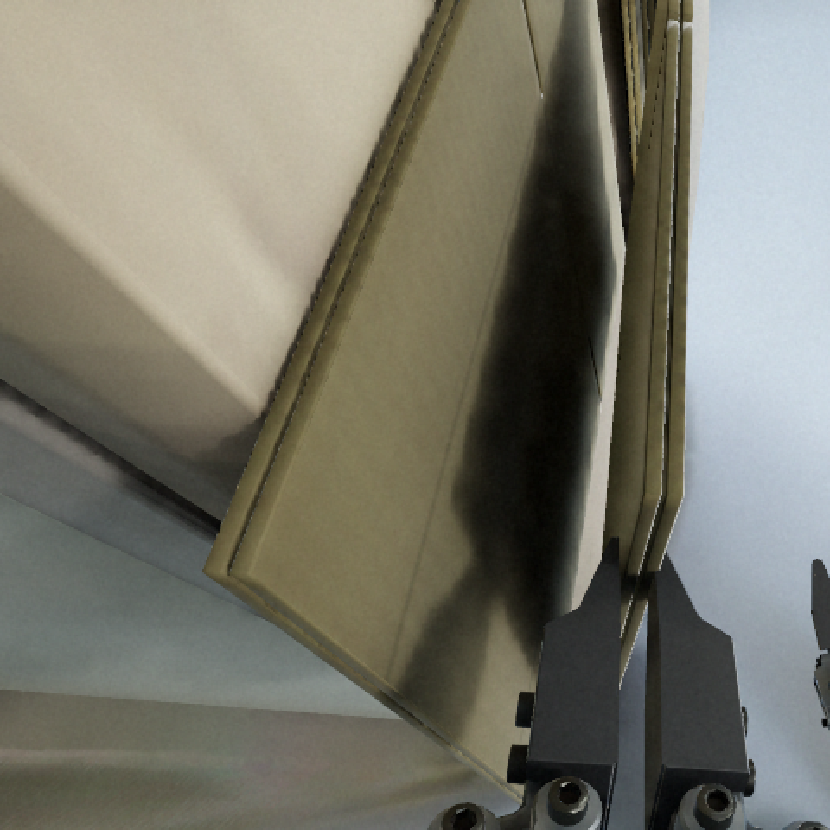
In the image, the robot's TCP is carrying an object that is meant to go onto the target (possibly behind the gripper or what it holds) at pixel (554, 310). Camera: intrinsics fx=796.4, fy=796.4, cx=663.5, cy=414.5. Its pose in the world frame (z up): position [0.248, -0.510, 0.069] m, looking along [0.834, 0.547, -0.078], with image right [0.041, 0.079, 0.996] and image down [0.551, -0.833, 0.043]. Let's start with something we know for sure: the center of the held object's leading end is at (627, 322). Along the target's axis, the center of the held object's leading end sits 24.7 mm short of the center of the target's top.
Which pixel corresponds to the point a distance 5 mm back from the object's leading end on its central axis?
(643, 324)

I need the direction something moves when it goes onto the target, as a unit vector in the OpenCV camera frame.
[-1.00, -0.04, 0.08]

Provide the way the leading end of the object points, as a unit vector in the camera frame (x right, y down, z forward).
[-0.99, -0.10, -0.09]

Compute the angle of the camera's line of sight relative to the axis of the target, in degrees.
77

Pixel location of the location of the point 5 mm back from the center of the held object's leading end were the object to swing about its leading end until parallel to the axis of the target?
(643, 323)

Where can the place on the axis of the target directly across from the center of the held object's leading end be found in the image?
(629, 313)

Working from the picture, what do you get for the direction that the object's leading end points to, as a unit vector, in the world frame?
[-0.17, -0.05, -0.98]

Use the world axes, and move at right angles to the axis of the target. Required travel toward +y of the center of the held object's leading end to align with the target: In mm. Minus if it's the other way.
5.2

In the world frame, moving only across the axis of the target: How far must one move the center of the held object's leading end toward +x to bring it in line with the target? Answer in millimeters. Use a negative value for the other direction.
1.6

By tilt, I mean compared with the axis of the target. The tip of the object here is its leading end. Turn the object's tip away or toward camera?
away

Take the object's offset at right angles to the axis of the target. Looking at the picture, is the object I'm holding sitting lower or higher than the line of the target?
lower

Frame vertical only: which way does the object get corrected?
Toward the top

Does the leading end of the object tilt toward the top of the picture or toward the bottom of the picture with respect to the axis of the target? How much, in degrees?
4° up

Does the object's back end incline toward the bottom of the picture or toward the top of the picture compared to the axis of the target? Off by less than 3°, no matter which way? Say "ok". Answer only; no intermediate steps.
Down

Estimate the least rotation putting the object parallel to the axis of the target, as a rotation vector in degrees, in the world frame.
[3, -10, 0]

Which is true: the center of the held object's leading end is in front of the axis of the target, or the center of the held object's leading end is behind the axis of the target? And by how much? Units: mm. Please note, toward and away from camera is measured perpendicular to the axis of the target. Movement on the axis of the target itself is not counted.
Unclear from this view: somewhere between 11.0 mm in front and 1.0 mm behind. A closer look or another angle would help.

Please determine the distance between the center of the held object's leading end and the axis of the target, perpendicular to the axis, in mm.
5.5
